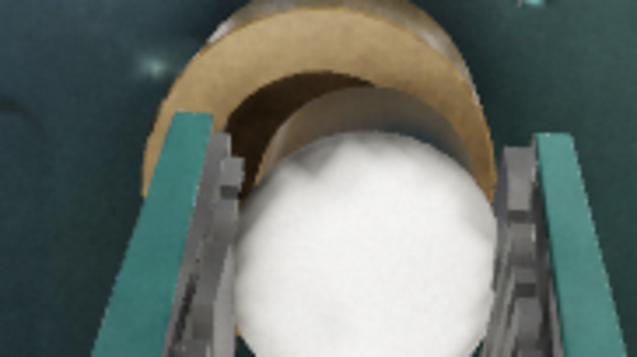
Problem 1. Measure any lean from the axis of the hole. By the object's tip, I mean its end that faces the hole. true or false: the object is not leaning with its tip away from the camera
true

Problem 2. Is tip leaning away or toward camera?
toward

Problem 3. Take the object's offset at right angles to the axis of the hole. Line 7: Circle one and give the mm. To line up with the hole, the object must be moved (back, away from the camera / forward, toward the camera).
Back, away from the camera, 0.9 mm

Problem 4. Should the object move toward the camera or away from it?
away

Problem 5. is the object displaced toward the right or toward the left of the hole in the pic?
toward the right
